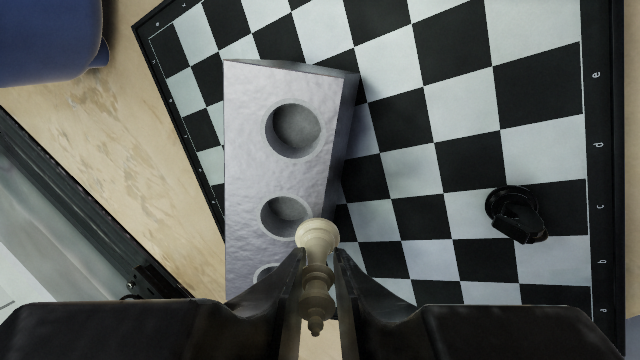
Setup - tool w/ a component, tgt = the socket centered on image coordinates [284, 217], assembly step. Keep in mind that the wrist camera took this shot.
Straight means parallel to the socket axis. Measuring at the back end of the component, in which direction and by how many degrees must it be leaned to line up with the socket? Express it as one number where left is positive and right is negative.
+2°

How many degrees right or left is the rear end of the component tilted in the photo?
2° right.

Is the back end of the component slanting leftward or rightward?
It slants rightward.

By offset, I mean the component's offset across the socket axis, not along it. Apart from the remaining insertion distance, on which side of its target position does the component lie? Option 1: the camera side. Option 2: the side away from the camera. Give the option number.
2

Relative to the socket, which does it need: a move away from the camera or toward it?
toward

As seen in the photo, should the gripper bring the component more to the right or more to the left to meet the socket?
It should bring it more to the left.

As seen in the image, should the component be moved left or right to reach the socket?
Left

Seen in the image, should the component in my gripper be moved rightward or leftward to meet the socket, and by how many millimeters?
Leftward, 21.0 mm
